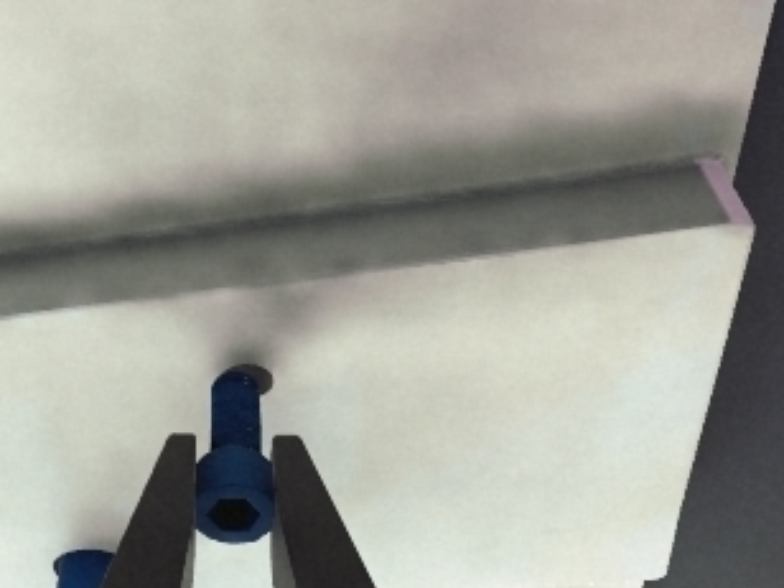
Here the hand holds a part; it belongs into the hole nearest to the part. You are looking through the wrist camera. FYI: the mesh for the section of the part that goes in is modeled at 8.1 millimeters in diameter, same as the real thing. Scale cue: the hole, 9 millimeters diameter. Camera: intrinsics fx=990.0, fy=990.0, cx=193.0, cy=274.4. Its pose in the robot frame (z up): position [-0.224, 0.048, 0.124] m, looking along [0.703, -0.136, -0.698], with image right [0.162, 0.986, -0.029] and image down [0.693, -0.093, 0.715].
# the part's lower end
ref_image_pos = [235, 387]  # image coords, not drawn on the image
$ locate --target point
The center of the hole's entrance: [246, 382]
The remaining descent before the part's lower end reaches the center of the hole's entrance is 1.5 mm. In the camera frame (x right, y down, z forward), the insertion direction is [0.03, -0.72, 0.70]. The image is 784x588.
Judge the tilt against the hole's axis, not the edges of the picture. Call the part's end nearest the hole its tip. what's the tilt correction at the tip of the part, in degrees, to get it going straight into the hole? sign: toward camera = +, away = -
+12°

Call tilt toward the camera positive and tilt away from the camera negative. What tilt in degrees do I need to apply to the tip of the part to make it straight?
+12°

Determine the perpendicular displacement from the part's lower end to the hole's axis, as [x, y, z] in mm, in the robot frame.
[0.7, 1.8, 0.0]

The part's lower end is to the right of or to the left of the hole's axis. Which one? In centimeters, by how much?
left, 0.19 cm

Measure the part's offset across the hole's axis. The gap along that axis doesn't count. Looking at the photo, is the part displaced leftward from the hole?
Yes

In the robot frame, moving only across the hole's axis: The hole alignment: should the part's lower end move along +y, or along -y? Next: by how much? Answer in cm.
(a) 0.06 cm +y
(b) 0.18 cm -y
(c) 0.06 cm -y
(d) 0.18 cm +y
d

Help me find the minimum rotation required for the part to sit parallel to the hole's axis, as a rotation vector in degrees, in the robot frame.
[1, 12, 0]

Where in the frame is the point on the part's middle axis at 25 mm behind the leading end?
[234, 499]

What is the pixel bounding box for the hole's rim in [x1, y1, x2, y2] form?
[219, 365, 273, 398]

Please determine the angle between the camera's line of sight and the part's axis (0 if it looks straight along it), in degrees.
40 deg

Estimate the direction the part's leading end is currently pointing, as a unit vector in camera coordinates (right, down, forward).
[0.04, -0.56, 0.83]

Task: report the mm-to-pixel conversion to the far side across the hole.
3.7

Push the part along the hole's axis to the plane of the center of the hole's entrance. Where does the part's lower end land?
[235, 380]

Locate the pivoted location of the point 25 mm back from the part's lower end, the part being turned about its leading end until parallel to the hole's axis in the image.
[235, 521]
